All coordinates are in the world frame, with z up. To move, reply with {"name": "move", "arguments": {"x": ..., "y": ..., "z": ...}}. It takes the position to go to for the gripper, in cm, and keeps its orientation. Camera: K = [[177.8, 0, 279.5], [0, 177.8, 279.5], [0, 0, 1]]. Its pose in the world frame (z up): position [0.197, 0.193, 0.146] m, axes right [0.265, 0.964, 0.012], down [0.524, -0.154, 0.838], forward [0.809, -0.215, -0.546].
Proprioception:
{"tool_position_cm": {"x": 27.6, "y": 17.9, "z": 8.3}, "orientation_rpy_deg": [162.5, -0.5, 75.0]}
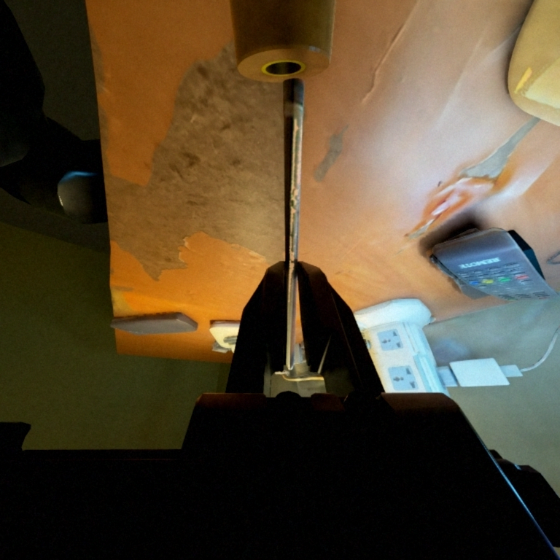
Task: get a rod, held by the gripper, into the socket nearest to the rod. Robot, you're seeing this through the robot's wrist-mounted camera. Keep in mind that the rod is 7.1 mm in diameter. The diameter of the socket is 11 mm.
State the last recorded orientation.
[162.5, -0.5, 75.0]
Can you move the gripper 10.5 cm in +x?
{"name": "move", "arguments": {"x": 38.1, "y": 17.9, "z": 8.3}}
